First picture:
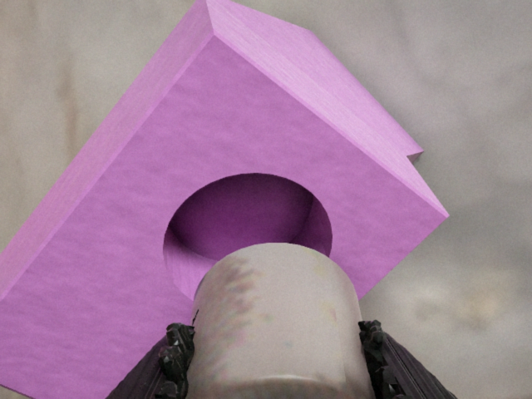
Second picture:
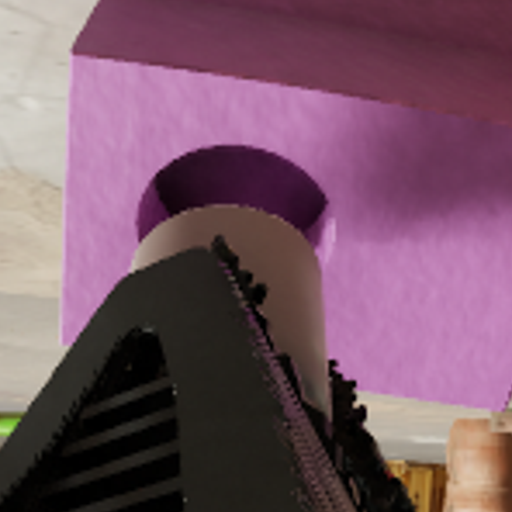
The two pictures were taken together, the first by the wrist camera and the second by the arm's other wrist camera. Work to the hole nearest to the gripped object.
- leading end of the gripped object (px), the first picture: (275, 308)
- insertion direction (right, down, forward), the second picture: [0.11, -0.62, 0.77]
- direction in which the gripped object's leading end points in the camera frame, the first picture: [-0.01, -0.50, 0.87]
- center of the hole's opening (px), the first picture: (249, 248)
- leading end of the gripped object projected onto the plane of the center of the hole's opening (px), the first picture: (262, 254)
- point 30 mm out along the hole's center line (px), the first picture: (272, 363)
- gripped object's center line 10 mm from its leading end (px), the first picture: (276, 350)
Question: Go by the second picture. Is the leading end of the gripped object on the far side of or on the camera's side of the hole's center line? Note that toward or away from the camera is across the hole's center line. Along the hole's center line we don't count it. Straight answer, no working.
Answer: camera's side
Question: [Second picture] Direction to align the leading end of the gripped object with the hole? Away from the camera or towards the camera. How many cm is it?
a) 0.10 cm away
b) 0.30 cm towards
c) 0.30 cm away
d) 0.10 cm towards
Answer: c
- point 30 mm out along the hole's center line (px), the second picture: (217, 356)
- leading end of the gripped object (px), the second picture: (226, 275)
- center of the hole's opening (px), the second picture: (234, 231)
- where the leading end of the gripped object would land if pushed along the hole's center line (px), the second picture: (234, 215)
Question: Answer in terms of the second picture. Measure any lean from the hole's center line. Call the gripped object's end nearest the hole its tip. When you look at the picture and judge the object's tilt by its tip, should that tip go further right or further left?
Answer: The tip should go further right.
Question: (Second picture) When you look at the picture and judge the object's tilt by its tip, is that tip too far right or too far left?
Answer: The tip is too far left.
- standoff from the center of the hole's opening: 1.58 cm
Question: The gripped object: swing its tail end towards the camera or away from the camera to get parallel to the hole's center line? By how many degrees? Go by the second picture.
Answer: 6° towards
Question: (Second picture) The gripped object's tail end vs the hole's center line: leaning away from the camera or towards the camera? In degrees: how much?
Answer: 6° away
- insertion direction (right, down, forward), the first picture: [-0.14, -0.51, 0.85]
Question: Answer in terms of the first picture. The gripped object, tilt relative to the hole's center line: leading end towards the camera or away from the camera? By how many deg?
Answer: 2° away
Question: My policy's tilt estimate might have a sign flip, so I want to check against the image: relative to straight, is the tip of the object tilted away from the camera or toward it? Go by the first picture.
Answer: The tip is tilted away from the camera.
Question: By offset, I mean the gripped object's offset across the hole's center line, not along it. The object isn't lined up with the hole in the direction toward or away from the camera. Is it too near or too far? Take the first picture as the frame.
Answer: Too far
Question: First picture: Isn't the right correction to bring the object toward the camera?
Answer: Yes
